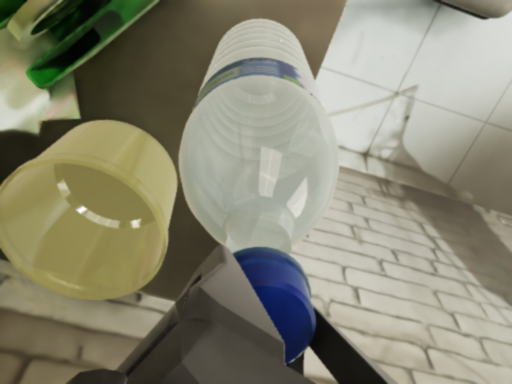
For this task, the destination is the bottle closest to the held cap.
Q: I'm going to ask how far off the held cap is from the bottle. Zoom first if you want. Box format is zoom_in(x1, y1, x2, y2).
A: zoom_in(140, 150, 330, 340)
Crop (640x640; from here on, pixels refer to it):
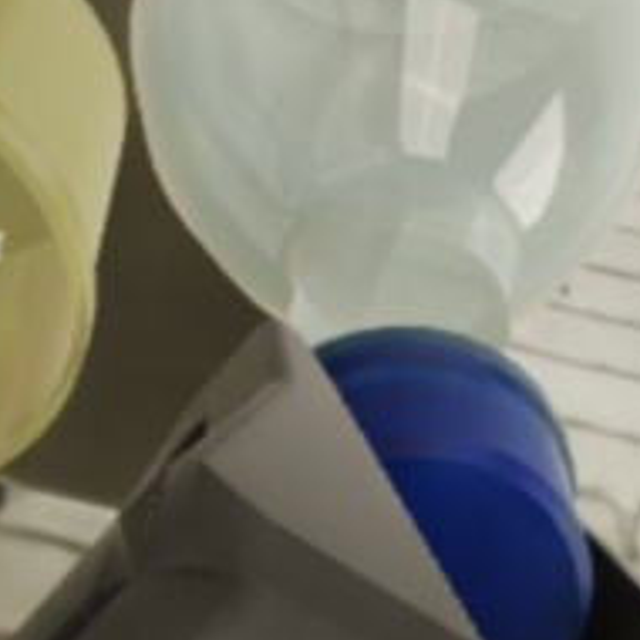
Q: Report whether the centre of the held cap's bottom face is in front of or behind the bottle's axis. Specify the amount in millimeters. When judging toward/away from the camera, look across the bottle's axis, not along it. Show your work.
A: Leading end at x=398, y=481, bottle at x=399, y=323
Gap along the axis ≈ 26.4 mm
Pushed straight on, it lands at x=399, y=325
Its miss has a component of 1.5 px away from the viewer
Scale that way ≈ 6.83 px/mm
Offset = 1.5 / 6.83 = 0.2 mm
Answer: Behind, 0.2 mm
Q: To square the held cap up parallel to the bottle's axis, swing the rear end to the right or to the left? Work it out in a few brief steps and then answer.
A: Leading end at x=398, y=481
10 mm back along its center line: x=404, y=539
If it were straight, that would be at x=398, y=553
The difference has a component of 5.7 px to the right
At about 10.39 px/mm, that's 5.7 / 10.39 = 0.5 mm
Its rear end leans asin(0.5 / 10) = 3° that way, so its leading end points to the left
Answer: Left
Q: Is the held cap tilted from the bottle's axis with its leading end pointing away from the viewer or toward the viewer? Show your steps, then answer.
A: If it were straight, the held cap would be seen about 43° from end-on
It's seen about 33° from end-on
Its rear end leans 43 - 33 = 10° toward the viewer, so its leading end points away from the viewer
Answer: Away
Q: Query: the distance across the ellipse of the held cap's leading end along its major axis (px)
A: 345 px
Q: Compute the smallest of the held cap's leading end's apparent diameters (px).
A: 296 px
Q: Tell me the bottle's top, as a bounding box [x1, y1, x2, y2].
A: [288, 231, 510, 410]
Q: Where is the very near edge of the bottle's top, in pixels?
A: x=400, y=230
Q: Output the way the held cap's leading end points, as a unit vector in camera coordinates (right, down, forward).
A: [-0.05, -0.33, 0.94]
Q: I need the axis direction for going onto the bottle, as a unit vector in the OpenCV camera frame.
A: [0.01, -0.50, 0.87]
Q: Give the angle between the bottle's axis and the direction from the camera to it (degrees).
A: 37°
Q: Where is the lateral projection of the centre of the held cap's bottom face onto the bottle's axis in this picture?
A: x=399, y=479
